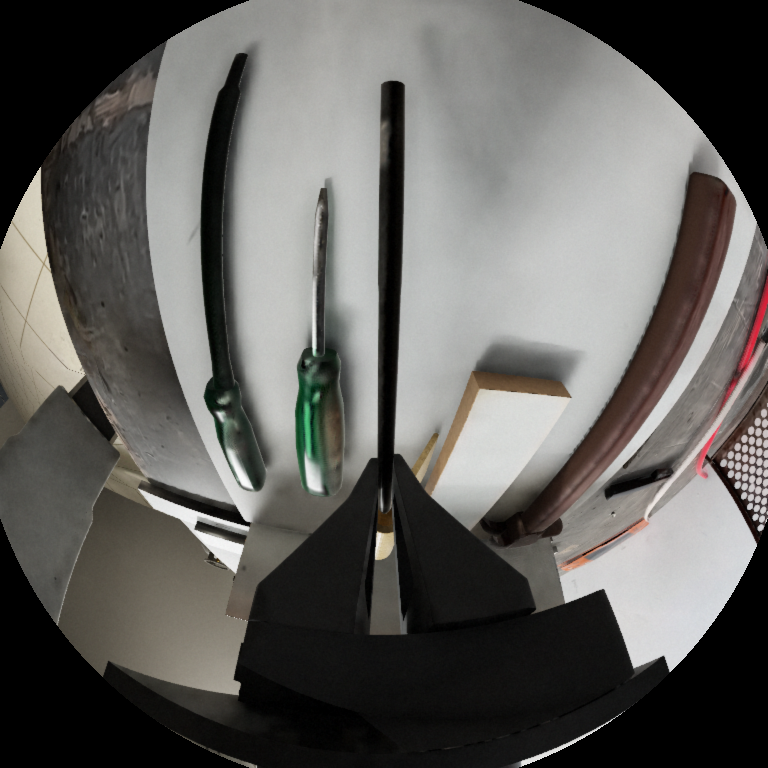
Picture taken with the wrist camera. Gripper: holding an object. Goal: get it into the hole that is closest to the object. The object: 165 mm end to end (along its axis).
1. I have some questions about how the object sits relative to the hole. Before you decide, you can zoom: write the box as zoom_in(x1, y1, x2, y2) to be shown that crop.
zoom_in(320, 460, 420, 560)
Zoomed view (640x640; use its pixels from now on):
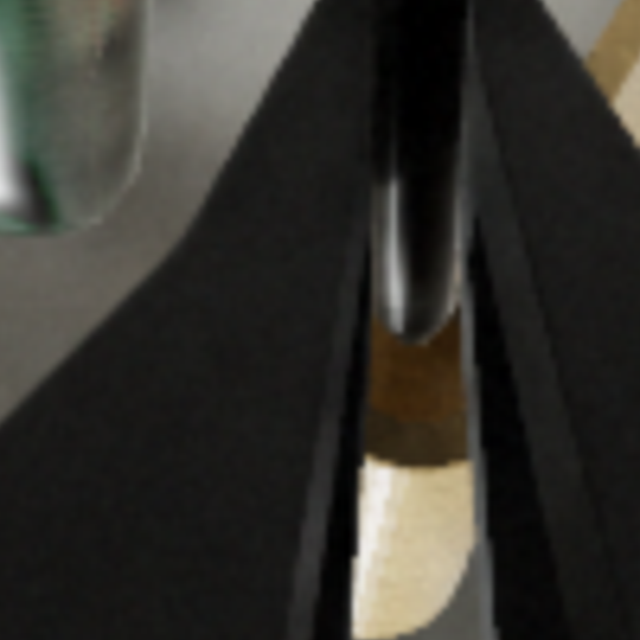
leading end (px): x=411, y=337
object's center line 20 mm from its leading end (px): x=415, y=166

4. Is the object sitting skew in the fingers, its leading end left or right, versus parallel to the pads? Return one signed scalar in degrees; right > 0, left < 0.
0

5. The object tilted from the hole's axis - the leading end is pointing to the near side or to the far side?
near side

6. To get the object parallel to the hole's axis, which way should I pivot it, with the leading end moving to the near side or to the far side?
far side
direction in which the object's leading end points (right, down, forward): [-0.01, 0.88, 0.47]

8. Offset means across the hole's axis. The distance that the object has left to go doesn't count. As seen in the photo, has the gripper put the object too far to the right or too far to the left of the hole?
It has put it too far to the left.

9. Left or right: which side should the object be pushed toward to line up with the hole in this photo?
right
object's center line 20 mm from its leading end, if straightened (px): x=440, y=207
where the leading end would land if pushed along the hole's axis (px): x=409, y=347

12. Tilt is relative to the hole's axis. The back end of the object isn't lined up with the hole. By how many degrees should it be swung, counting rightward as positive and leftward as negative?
+7°

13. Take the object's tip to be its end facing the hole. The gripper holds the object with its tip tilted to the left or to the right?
The tip is tilted to the right.
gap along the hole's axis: 1.8 mm
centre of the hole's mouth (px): x=417, y=365
